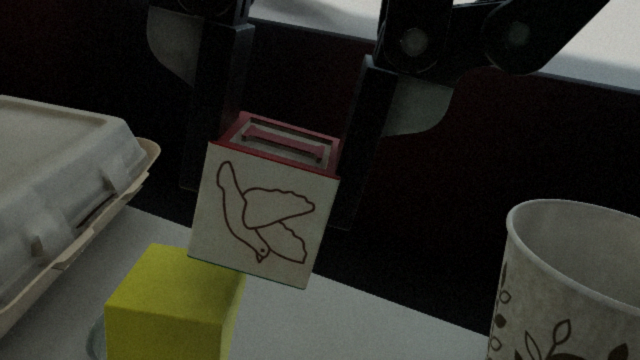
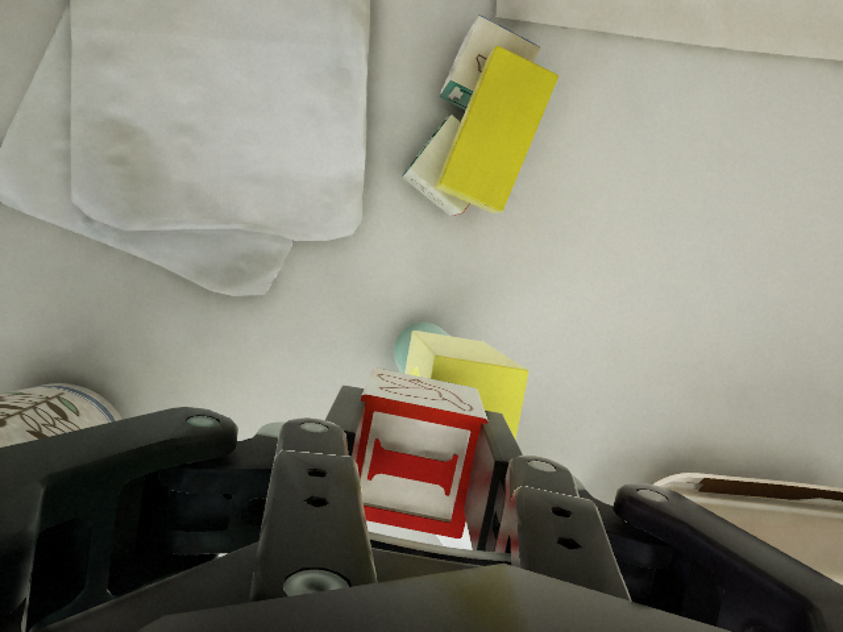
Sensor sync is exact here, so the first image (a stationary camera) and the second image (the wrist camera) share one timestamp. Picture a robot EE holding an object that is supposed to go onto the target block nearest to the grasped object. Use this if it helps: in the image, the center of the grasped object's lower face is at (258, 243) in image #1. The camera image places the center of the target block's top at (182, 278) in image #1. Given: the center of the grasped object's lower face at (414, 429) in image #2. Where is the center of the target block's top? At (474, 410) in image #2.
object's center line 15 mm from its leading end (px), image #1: (271, 194)
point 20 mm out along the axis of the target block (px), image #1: (183, 213)
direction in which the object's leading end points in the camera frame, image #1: [-0.26, 0.89, 0.37]
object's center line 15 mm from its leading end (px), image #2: (413, 446)
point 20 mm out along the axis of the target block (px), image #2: (490, 429)
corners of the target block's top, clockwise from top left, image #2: (435, 354), (530, 370), (511, 464), (417, 451)
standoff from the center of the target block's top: 11.3 mm
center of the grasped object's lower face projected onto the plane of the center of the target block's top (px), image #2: (409, 418)
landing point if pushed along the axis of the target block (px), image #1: (255, 278)

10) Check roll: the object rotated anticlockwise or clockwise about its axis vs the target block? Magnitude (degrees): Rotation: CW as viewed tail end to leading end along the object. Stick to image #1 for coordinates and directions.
1.2° clockwise

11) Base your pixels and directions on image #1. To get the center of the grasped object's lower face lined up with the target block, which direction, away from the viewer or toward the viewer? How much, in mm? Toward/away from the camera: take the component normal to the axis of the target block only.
0.7 mm toward

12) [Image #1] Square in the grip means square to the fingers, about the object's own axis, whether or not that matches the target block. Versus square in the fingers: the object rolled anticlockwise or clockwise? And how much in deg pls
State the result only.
1.5° clockwise

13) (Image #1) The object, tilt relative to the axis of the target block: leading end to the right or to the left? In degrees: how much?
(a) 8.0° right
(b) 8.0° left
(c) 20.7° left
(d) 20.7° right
b

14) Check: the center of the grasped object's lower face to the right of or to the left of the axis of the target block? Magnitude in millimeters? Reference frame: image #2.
19.3 mm left

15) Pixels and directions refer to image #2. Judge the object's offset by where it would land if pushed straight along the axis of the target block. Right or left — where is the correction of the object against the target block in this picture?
Right
